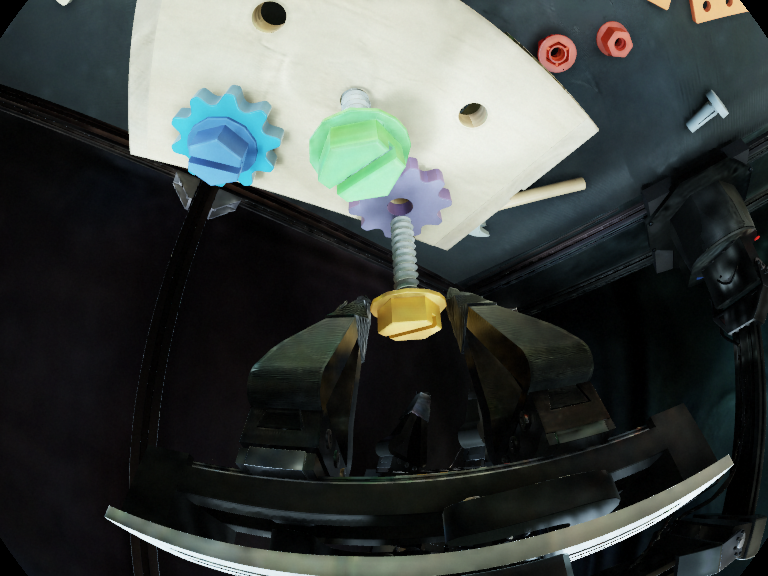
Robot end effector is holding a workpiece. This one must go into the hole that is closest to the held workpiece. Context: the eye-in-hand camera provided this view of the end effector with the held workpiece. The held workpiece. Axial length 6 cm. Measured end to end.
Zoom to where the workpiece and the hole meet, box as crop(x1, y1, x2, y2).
crop(350, 190, 460, 300)
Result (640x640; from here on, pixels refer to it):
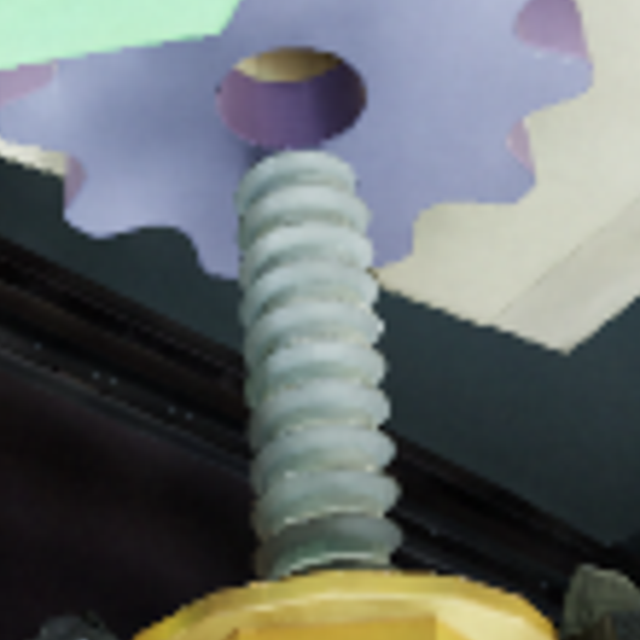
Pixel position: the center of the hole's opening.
(291, 100)
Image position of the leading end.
(295, 184)
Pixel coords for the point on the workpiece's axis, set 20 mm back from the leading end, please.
(311, 371)
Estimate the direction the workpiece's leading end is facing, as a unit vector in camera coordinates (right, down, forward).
[-0.03, -0.89, 0.46]
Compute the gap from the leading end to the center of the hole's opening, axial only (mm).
6
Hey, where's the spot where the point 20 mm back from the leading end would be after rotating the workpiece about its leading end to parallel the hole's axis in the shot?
(309, 368)
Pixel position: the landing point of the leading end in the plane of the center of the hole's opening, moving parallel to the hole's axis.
(291, 132)
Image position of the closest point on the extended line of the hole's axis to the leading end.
(295, 152)
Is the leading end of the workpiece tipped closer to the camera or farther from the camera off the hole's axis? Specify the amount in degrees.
1 deg closer
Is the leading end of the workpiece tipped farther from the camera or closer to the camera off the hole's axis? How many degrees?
1 deg closer
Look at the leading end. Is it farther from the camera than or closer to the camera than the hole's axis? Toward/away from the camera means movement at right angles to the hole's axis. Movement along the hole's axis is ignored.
Farther
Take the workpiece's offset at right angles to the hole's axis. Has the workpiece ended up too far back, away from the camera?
Yes
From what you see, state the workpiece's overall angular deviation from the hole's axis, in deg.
1
